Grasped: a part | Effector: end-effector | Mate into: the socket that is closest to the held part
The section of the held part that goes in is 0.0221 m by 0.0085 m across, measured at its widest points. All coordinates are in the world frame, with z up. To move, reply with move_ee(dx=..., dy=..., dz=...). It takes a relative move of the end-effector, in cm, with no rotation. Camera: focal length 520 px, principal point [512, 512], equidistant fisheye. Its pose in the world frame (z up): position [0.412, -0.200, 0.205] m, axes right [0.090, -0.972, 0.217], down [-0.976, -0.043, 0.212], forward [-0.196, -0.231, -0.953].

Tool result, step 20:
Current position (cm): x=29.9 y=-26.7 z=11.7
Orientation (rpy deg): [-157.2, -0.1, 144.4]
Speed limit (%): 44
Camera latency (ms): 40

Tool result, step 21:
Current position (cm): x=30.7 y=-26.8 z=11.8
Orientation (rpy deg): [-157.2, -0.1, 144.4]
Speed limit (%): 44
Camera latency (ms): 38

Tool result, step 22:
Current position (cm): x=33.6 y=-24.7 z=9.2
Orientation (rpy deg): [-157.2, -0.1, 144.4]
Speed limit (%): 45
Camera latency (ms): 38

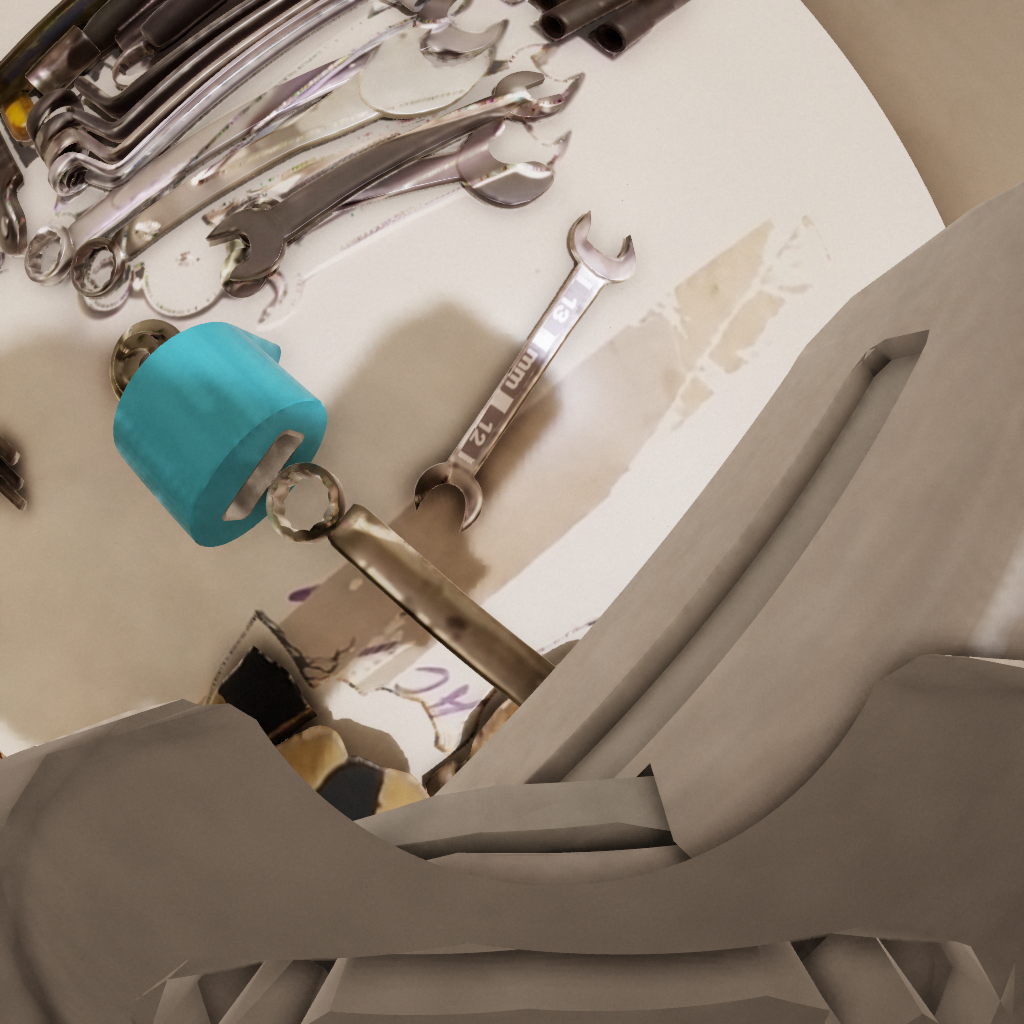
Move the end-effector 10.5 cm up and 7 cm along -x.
move_ee(dx=-7.0, dy=0.0, dz=10.5)
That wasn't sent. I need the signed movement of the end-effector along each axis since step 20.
x=3.7 y=2.0 z=-2.5
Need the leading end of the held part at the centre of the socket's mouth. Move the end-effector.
move_ee(dx=0.2, dy=0.2, dz=0.9)
